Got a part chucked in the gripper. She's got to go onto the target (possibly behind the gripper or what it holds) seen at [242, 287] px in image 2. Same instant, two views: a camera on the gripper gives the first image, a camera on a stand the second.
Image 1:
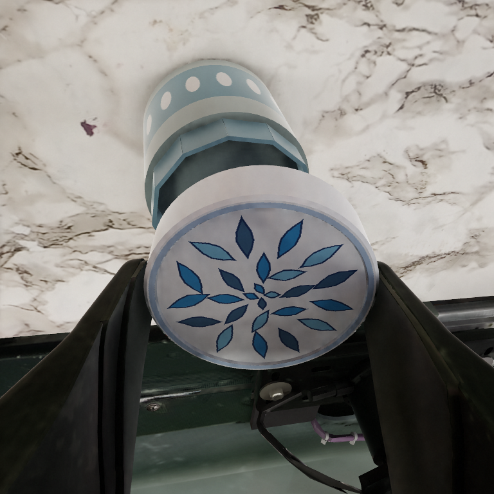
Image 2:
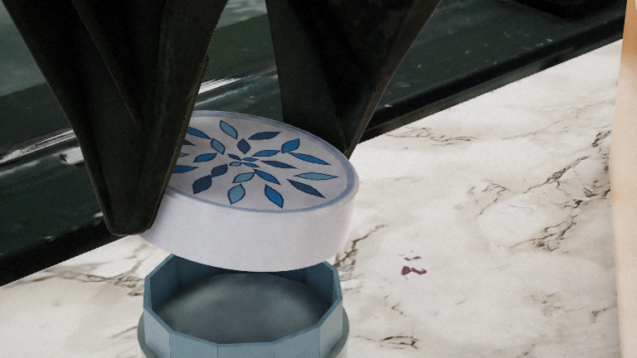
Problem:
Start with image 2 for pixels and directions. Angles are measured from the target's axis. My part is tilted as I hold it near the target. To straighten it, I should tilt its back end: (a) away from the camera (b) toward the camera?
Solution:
b
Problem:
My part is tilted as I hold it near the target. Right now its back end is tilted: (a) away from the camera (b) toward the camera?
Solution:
a
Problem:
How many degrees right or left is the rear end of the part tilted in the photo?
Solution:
10° right.
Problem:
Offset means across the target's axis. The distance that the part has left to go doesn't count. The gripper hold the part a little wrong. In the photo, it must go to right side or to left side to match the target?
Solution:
Right side
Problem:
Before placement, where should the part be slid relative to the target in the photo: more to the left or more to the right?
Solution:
It should be slid more to the right.
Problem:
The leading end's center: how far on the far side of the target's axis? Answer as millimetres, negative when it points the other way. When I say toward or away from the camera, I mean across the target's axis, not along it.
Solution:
-2.3
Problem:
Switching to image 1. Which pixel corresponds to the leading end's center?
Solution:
(259, 261)
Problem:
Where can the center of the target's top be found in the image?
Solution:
(234, 211)
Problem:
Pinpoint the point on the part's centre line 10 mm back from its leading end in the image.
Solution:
(260, 283)
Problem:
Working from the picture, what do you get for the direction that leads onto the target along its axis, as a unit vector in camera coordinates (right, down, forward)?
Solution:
[-0.19, -0.65, 0.73]
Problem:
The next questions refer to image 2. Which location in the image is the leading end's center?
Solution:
(233, 211)
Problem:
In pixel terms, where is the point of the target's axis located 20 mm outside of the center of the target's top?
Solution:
(241, 227)
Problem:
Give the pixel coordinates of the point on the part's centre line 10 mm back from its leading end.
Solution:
(239, 178)
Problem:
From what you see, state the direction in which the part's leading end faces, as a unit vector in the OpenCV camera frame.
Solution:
[-0.18, 0.89, 0.42]
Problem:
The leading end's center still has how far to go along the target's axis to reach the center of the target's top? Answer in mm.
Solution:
26.4 mm
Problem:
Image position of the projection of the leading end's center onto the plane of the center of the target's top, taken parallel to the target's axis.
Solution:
(235, 292)
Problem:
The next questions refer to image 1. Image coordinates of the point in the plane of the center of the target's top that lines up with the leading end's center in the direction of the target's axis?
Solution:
(243, 210)
